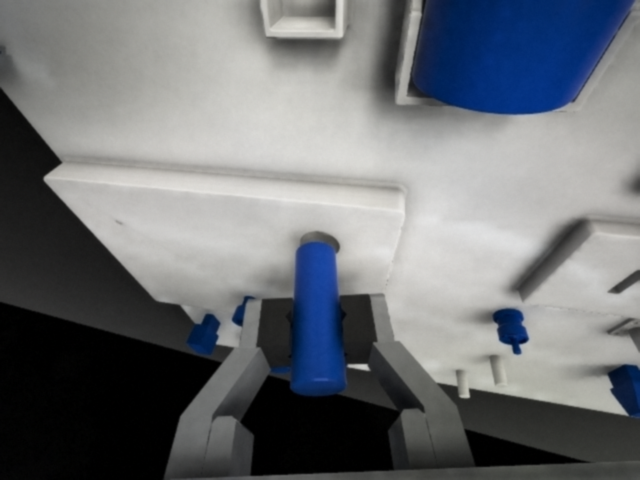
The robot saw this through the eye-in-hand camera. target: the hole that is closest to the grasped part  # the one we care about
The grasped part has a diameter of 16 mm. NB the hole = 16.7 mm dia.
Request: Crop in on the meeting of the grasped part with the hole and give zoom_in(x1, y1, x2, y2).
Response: zoom_in(180, 220, 410, 450)
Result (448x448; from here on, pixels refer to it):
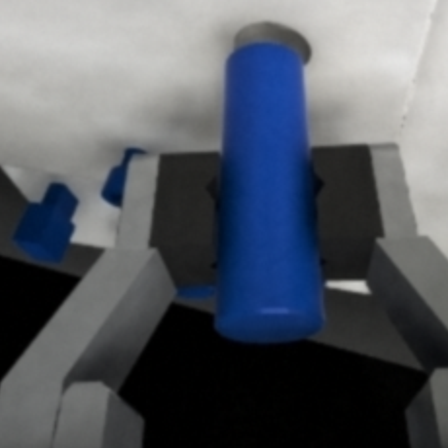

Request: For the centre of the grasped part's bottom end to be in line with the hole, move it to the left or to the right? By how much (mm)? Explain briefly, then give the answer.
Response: Leading end at (263, 66), hole at (272, 49)
Gap along the axis ≈ 7.6 mm
Pushed straight in, it lands at (270, 39)
Its miss has a component of 3.9 px to the left
Scale that way ≈ 4.65 px/mm
Offset = 3.9 / 4.65 = 0.8 mm
Answer: right, 0.8 mm

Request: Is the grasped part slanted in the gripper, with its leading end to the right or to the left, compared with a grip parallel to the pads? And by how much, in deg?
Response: 0°

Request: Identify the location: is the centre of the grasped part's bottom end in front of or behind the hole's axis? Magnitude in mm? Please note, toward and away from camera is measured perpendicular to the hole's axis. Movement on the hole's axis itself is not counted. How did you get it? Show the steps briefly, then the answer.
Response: Leading end at (263, 66), hole at (272, 49)
Gap along the axis ≈ 7.6 mm
Pushed straight in, it lands at (270, 39)
Its miss has a component of 9.6 px toward the viewer
Scale that way ≈ 2.96 px/mm
Offset = 9.6 / 2.96 = 3.2 mm
Answer: in front, 3.2 mm

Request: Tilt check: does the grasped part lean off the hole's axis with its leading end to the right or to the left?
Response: left

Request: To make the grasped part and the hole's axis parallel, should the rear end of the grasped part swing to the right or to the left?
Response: left
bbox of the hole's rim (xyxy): [234, 22, 310, 73]
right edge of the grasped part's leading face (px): (302, 69)
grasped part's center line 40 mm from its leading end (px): (268, 265)
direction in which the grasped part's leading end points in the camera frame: [-0.03, -0.74, 0.67]
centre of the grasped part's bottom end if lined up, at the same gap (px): (265, 76)
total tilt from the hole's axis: 12°
